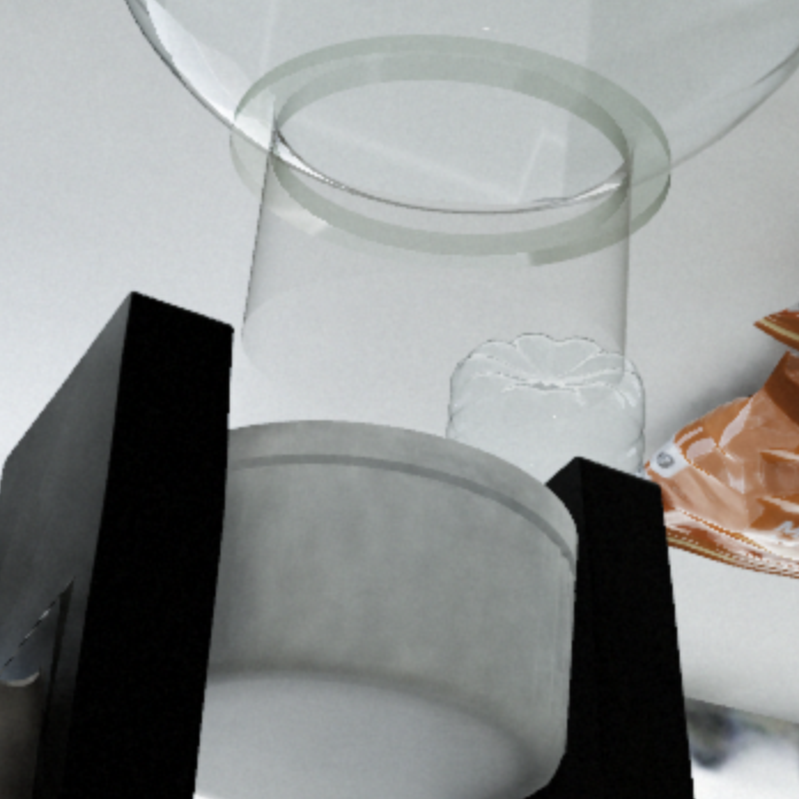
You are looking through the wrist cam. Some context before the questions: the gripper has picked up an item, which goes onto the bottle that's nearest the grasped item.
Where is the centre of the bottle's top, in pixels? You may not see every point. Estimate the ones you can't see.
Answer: x=449, y=175
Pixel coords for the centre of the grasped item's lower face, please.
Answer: x=356, y=531
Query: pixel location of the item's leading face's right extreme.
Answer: x=576, y=551
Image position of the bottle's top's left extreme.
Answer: x=227, y=153
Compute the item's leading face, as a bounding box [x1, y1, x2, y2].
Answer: [134, 420, 575, 623]
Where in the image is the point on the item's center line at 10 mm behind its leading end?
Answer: x=339, y=678
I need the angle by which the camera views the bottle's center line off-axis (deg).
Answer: 61
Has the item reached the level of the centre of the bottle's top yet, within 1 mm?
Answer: No
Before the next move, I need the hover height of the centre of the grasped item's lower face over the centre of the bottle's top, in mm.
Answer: 22.8
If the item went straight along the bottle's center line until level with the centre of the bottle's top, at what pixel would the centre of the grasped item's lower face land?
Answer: x=390, y=219
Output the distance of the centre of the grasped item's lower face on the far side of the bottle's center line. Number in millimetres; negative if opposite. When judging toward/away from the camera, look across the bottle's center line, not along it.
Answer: 7.2
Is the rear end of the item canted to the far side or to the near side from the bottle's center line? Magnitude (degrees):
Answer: 8° to the near side
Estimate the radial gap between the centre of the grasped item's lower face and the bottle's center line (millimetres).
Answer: 8.1
